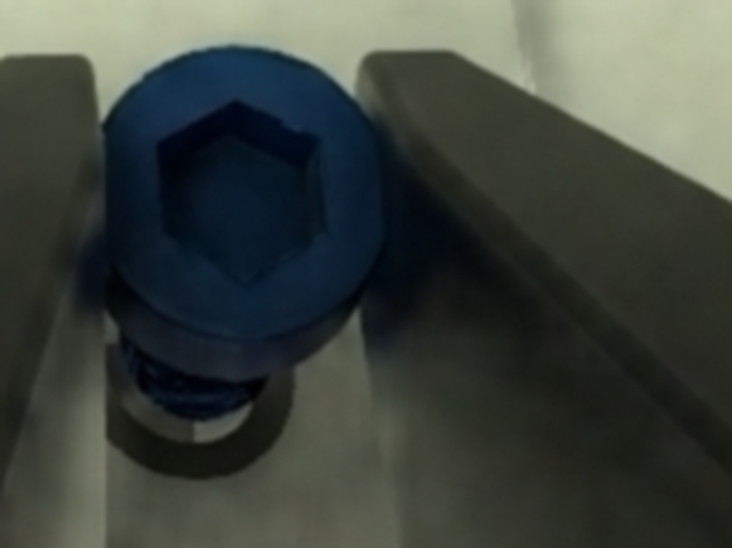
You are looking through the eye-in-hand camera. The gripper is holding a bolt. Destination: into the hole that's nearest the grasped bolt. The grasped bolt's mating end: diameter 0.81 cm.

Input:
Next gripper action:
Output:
Tilt the bolt's rear end 17 deg to the right and 8 deg toward the top of the picture, pivoting on its leading end. Move the bolt 0.5 mm to the right. Then guide it straight in.
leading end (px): [197, 341]
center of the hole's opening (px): [182, 360]
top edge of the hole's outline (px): [179, 279]
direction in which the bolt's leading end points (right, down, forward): [0.01, 0.41, 0.91]
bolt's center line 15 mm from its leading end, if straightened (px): [313, 232]
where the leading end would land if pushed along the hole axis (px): [173, 363]
